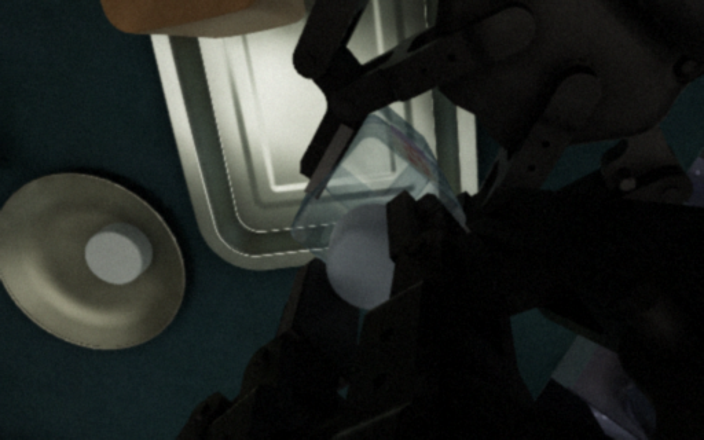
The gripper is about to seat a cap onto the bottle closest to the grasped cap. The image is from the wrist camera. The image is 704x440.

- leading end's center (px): (375, 246)
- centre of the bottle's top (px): (376, 231)
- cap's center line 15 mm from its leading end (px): (375, 268)
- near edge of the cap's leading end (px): (375, 202)
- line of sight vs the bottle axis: 21°
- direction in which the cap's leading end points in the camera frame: [0.05, -0.39, 0.92]
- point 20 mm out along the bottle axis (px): (376, 255)
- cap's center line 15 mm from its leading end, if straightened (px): (375, 266)
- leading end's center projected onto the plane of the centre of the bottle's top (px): (375, 231)
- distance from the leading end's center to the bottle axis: 0.3 mm
